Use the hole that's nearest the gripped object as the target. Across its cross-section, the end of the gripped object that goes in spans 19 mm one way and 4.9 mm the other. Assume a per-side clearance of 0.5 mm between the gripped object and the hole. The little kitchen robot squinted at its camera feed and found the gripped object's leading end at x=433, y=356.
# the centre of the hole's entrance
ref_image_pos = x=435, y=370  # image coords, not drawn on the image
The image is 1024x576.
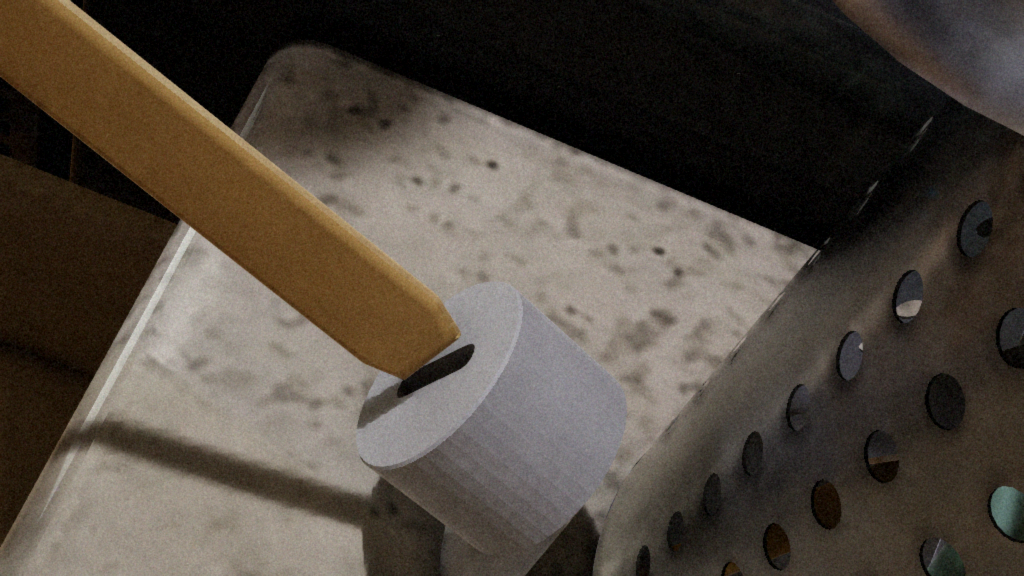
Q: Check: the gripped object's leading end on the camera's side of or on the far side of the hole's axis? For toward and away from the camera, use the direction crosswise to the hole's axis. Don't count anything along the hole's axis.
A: camera's side
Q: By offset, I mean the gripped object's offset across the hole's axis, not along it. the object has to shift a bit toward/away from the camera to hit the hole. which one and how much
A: away, 1.9 mm
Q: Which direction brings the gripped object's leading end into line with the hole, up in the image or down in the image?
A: down
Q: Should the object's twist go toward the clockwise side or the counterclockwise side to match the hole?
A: clockwise
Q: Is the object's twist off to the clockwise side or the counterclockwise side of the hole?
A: counterclockwise
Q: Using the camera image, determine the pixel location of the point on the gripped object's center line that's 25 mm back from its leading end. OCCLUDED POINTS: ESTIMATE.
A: x=327, y=268
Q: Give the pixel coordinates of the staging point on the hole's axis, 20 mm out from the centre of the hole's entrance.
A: x=353, y=302
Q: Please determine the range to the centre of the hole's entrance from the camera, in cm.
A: 23.0 cm
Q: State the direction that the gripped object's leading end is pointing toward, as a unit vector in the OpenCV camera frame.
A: [0.68, 0.61, 0.42]
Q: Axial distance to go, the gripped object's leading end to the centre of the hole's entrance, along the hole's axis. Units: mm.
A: 2.9 mm
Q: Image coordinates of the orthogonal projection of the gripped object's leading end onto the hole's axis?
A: x=423, y=361
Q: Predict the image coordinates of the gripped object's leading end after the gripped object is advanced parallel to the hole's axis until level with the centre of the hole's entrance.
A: x=444, y=366
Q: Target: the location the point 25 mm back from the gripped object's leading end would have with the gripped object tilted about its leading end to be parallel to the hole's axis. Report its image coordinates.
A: x=328, y=268
